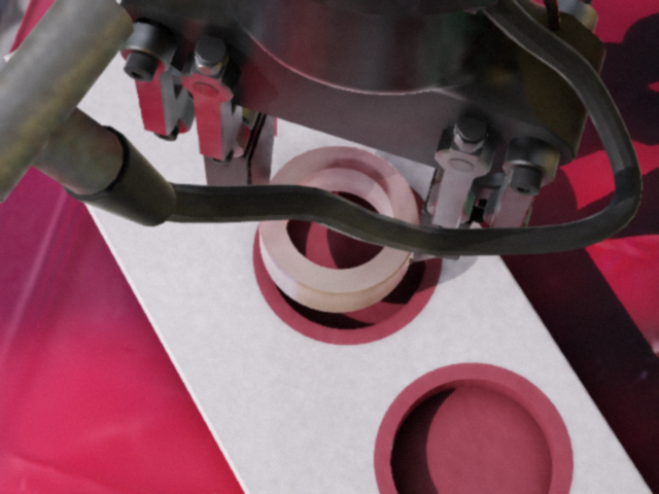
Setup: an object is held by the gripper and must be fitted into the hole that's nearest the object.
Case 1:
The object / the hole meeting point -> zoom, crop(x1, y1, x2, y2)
crop(100, 80, 470, 450)
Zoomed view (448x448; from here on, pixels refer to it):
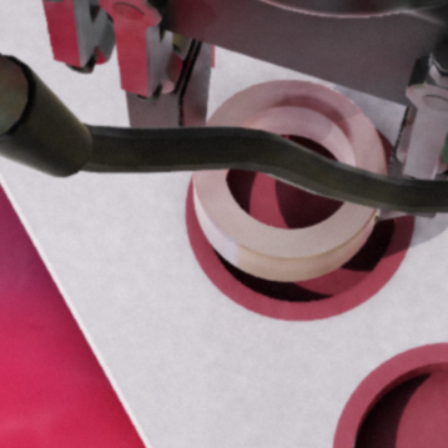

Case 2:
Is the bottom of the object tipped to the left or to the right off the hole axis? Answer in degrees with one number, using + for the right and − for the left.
-4.2

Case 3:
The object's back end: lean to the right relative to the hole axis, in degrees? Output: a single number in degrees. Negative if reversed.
4.2

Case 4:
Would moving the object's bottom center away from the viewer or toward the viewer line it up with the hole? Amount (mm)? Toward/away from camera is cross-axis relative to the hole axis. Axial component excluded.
toward, 2.3 mm

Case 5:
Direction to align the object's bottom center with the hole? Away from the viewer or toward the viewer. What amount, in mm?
toward, 2.3 mm

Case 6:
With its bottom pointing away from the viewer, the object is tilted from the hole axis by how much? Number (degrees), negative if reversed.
-1.4

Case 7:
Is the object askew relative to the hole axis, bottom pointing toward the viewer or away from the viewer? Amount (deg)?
toward, 1.4 degrees
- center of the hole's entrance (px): (300, 209)
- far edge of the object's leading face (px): (279, 106)
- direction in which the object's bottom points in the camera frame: [-0.04, 0.33, 0.94]
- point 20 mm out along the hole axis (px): (297, 181)
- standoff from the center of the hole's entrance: 5.8 mm
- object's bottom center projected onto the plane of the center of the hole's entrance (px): (287, 200)
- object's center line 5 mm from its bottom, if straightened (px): (286, 186)
